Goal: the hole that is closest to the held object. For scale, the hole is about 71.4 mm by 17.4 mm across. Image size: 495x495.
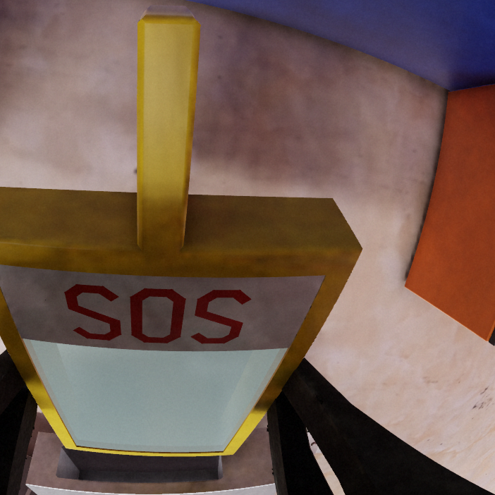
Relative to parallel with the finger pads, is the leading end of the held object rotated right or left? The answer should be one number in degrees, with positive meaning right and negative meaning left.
-1

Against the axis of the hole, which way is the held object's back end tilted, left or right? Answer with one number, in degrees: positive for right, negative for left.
+4

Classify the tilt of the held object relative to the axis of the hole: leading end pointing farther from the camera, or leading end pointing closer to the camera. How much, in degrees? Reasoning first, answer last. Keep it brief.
Leading end at x=150, y=439
50 mm back along its center line: x=152, y=393
If it were straight, that would be at x=133, y=375
The difference has a component of 21.3 px closer to the camera
At about 2.55 px/mm, that's 21.3 / 2.55 = 8.4 mm
Its back end leans asin(8.4 / 50) = 10° that way, so its leading end points farther from the camera
Answer: 10° farther

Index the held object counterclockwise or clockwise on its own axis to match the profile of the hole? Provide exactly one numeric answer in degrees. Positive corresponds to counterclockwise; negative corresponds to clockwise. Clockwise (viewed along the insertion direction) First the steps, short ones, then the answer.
Across its leading end, its midline runs from x=67, y=432 to x=233, y=438
Matched to the hole, that would run from x=66, y=433 to x=233, y=437
So it's rolled about 1° clockwise
Answer: +1

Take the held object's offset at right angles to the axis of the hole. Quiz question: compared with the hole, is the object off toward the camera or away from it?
Away from it

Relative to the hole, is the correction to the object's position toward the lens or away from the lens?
Toward the lens

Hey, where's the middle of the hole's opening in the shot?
x=137, y=465

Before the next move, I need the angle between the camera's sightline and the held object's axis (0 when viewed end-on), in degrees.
17

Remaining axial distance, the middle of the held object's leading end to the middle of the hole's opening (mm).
12.1 mm

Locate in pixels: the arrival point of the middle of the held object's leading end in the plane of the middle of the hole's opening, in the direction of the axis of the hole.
x=153, y=449

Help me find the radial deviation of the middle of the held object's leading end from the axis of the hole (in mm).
10.3
